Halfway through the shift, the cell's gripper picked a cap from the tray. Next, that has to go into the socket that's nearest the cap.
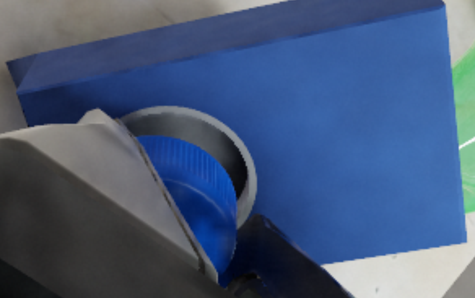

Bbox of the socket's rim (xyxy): [90, 113, 249, 250]
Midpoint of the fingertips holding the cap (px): [168, 199]
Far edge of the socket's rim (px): [161, 249]
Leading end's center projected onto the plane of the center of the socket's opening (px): [158, 186]
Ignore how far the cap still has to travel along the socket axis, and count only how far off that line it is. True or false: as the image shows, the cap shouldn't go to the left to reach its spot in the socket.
True
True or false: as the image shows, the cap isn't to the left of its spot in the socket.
False
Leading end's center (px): [155, 206]
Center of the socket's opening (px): [169, 184]
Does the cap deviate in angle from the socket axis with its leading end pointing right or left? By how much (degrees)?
Left, 1°
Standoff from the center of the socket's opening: 6.9 mm
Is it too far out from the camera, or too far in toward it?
Too far out from the camera, 0.8 mm.
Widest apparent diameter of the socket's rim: 159 px
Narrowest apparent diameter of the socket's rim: 136 px
